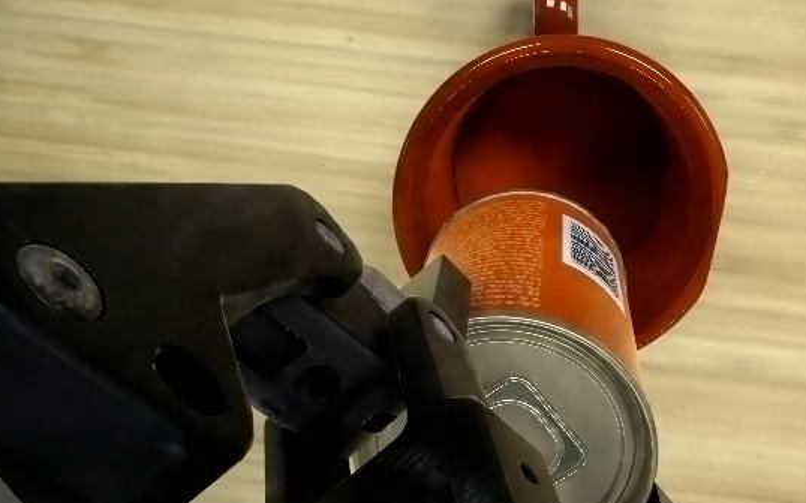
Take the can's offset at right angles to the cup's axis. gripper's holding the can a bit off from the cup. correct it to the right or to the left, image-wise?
to the right

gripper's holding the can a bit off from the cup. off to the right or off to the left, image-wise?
to the left

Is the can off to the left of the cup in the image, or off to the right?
It's off to the left.

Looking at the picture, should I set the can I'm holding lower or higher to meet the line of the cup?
higher

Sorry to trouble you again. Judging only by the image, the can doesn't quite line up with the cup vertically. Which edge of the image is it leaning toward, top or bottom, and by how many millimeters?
Bottom, 17.0 mm

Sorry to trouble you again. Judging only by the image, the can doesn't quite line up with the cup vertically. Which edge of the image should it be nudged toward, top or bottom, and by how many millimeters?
Top, 17.0 mm

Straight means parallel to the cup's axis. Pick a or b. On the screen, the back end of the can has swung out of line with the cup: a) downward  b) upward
a
